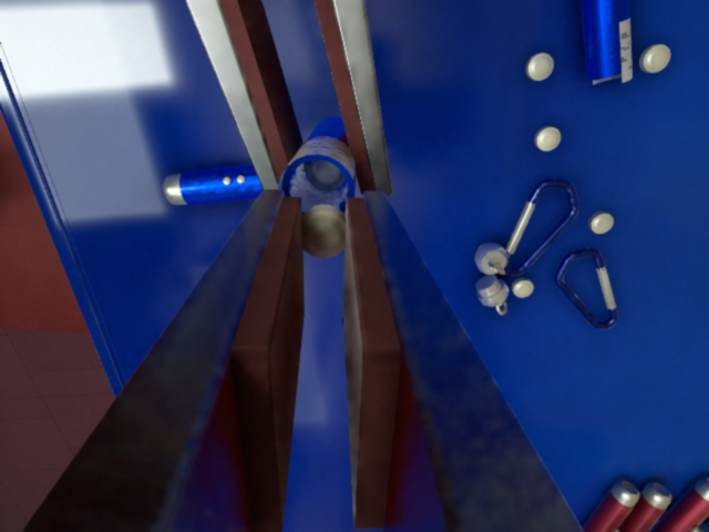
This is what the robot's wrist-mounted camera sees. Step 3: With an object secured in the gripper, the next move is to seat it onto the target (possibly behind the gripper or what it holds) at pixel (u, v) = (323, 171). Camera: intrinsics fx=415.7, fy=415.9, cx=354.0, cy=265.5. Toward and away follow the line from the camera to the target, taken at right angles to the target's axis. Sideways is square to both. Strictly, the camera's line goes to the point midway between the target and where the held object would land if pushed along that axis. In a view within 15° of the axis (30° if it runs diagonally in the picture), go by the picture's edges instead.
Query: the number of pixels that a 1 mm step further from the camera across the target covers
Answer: 4.8

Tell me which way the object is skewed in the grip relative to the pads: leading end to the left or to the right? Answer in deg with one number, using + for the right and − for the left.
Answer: 1

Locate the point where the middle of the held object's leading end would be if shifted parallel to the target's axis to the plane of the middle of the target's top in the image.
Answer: (332,200)

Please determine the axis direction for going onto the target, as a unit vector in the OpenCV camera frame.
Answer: [0.04, -0.43, 0.90]

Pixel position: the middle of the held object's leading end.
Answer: (324,228)

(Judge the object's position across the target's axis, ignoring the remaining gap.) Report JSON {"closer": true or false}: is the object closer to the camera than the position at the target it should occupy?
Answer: {"closer": false}

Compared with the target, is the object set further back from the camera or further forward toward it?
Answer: Further back
